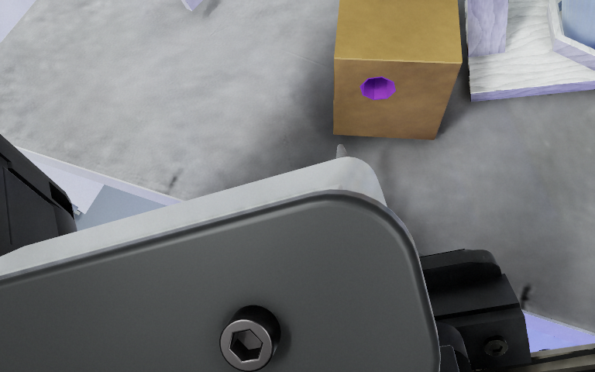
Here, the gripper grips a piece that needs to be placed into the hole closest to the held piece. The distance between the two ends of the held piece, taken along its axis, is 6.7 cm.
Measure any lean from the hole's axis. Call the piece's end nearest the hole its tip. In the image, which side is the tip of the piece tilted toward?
Left
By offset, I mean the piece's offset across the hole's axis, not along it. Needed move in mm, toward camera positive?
10.9 mm
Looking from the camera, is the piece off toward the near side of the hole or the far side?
Far side
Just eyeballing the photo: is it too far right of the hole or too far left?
It's too far left.
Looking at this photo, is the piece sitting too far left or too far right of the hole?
It's sitting too far left.
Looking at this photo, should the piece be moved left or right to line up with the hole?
It should be moved right.
